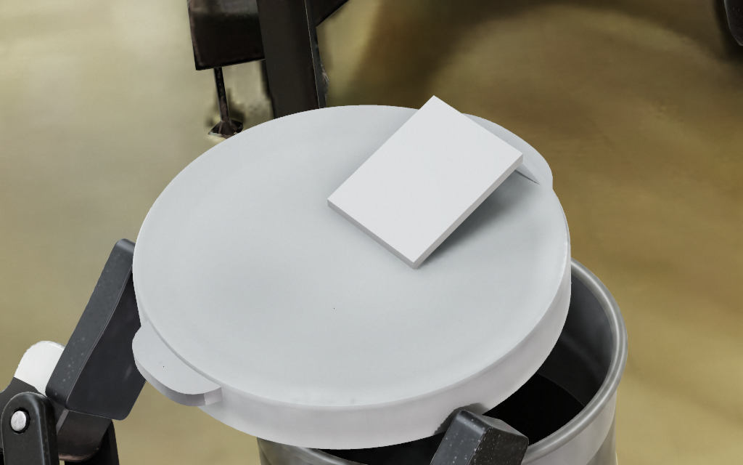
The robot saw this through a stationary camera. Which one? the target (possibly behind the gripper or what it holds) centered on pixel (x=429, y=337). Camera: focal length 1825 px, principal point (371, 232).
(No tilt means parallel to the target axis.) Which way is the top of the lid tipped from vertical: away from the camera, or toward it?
toward
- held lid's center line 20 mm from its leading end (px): (347, 215)
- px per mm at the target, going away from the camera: 3.0
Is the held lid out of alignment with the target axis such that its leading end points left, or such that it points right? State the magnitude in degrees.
left, 1°
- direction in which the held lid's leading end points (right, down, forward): [0.06, 0.73, 0.68]
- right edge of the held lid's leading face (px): (569, 269)
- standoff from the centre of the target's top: 19.2 mm
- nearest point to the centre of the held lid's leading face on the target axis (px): (423, 265)
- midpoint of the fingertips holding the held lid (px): (342, 281)
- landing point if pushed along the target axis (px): (362, 360)
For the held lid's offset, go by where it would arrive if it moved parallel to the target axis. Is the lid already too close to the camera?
Yes
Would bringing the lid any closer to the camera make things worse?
Yes
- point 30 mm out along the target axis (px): (419, 222)
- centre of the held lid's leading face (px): (354, 287)
